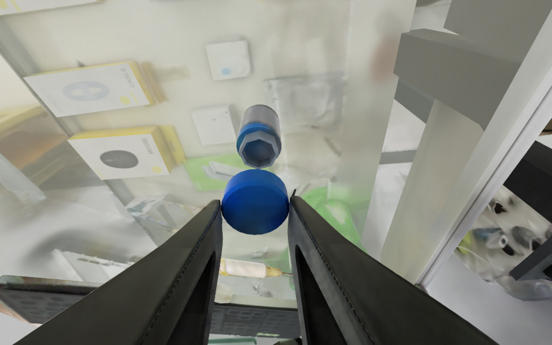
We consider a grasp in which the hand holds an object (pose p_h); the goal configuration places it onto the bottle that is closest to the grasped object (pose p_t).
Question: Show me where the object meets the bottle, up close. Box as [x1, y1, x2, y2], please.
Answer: [190, 110, 320, 240]
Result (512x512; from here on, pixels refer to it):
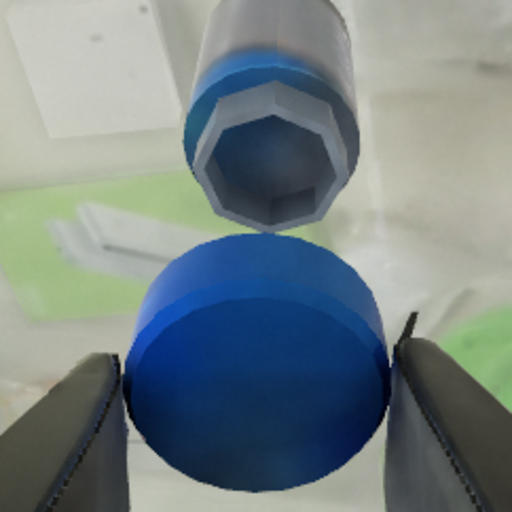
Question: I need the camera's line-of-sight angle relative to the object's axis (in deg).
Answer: 37
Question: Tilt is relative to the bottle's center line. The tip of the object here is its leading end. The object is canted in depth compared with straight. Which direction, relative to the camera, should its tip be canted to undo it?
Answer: Toward the camera
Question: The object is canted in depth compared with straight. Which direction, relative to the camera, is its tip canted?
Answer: Away from the camera
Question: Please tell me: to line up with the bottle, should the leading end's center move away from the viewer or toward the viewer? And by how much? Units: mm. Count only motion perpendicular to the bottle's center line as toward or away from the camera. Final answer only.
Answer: 0.2 mm away
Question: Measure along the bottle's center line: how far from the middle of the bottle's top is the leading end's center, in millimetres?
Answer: 31.5 mm
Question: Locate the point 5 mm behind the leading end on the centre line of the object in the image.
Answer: (259, 370)
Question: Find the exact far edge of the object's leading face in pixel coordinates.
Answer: (255, 433)
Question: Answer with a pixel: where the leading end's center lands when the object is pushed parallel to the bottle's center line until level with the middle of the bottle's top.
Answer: (269, 172)
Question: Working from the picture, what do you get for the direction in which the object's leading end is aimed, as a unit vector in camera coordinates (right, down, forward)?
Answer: [-0.06, -0.51, 0.86]
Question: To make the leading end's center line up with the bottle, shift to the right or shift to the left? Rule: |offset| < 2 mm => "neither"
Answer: neither
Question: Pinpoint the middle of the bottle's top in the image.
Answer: (270, 173)
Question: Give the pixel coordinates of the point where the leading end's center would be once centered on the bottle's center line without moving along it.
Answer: (261, 341)
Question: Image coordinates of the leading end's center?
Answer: (260, 340)
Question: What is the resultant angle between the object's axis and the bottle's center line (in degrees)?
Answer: 9
